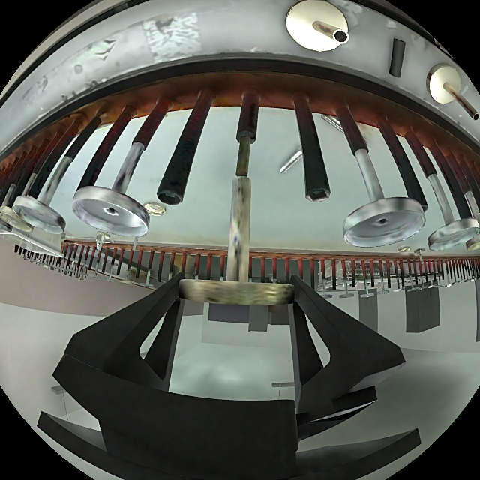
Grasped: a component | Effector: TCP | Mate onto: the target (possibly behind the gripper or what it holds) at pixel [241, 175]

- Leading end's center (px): (242, 181)
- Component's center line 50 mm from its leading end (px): (238, 255)
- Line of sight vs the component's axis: 58°
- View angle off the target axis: 50°
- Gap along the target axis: 4 mm
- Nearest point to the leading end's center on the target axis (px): (241, 179)
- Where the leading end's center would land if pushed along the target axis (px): (242, 176)
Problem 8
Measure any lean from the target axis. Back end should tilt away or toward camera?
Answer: toward
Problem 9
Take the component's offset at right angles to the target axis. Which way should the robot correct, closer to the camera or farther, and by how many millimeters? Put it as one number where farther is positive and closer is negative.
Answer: -2 mm
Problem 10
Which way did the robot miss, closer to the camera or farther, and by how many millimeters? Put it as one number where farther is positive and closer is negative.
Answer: +2 mm
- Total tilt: 6°
